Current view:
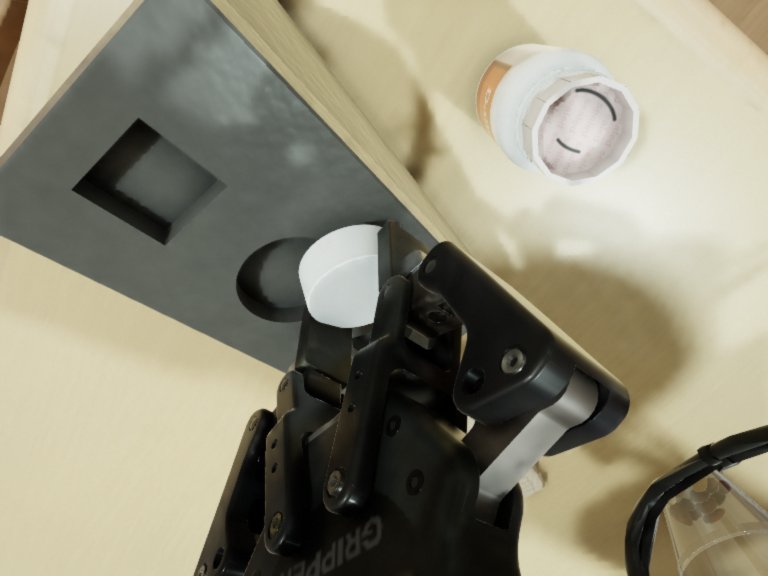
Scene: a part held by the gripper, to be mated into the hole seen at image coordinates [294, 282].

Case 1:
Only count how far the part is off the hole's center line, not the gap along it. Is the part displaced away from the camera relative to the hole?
No
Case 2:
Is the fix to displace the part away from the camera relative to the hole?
Yes
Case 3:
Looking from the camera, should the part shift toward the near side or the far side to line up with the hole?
Far side
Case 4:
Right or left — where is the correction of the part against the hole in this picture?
Left
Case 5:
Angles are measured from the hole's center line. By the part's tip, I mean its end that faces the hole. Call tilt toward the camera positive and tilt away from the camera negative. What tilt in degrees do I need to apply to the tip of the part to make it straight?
-9°
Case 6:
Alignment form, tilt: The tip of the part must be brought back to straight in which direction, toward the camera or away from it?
The tip must be brought back 9° away from the camera.
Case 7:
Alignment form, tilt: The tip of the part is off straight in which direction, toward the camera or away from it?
The tip is off straight by 9° toward the camera.
